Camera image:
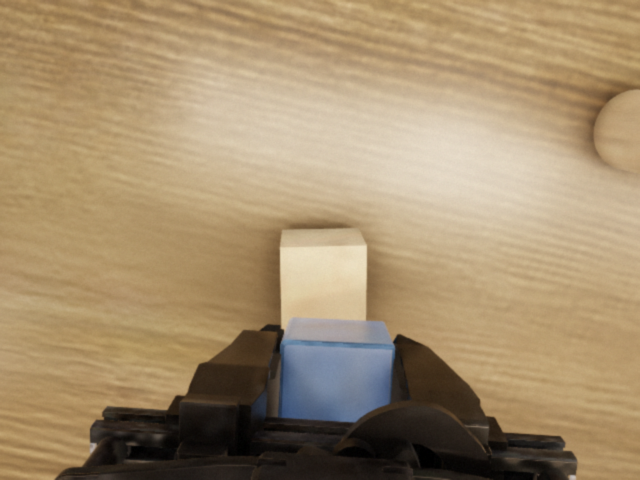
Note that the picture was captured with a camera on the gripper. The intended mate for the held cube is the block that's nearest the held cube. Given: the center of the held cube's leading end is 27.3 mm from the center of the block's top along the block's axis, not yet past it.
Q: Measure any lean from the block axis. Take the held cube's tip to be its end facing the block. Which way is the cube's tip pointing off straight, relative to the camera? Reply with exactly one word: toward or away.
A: away

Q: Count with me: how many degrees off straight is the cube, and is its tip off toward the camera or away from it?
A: 10 degrees, away from the camera.

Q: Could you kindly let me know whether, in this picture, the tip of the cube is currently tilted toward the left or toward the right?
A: The tip is tilted toward the right.

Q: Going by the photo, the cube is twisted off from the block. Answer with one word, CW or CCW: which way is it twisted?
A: CW

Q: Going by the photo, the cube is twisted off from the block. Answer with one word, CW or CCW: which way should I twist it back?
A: CCW

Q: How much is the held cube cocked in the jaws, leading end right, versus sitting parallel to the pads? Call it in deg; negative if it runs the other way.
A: 0

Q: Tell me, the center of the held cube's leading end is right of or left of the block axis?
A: Right

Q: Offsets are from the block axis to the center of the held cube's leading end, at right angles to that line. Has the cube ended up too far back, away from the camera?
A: Yes

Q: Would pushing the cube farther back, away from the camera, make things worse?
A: Yes
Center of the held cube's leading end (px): (334, 367)
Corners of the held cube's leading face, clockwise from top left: (288, 316), (385, 321), (380, 417), (284, 412)
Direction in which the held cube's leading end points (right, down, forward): [0.02, -0.07, 1.00]
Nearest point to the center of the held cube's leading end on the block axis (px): (327, 365)
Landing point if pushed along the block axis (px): (329, 333)
